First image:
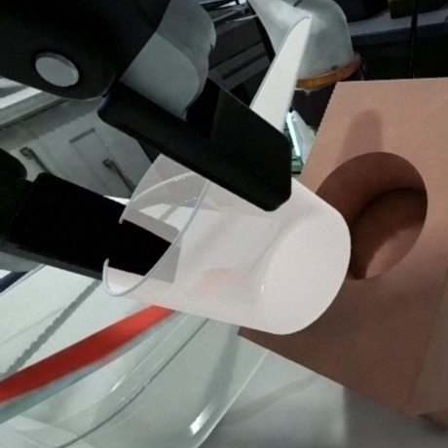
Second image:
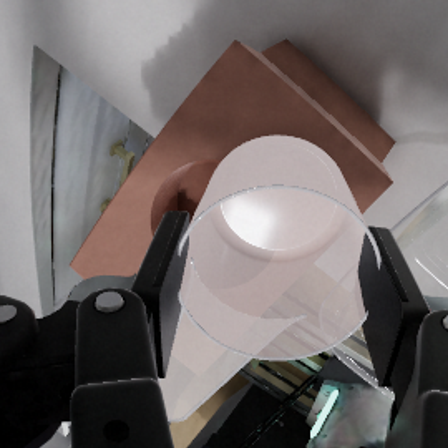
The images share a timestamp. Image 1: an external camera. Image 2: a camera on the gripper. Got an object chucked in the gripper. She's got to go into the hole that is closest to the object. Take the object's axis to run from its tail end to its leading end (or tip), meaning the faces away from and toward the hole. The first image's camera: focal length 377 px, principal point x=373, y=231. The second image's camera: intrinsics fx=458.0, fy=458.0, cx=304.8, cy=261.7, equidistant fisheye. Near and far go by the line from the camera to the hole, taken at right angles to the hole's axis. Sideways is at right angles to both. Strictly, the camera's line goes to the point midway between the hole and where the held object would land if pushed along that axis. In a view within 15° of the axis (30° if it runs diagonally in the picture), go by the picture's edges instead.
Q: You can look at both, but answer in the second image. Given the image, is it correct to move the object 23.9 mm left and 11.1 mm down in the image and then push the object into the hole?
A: Not yet. Tilt the object's tail end 7° left and 11° up in the image, pivoting on its leading end. Then make that move, and guide it straight in.
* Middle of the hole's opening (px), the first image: x=361, y=212
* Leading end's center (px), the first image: x=303, y=268
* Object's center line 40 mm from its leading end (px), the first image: x=189, y=214
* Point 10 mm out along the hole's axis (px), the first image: x=347, y=200
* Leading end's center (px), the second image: x=277, y=199
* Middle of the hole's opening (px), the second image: x=212, y=226
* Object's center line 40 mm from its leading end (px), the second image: x=277, y=265
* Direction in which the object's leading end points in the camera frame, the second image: [-0.05, -0.52, 0.85]
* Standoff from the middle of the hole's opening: 6.3 mm
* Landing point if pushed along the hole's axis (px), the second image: x=280, y=195
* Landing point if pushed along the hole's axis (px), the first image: x=314, y=273
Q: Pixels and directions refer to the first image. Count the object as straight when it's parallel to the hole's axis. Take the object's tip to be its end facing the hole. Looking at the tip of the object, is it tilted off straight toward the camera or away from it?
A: Toward
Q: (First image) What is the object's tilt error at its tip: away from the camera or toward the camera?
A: The tip is off by 13° toward the camera.
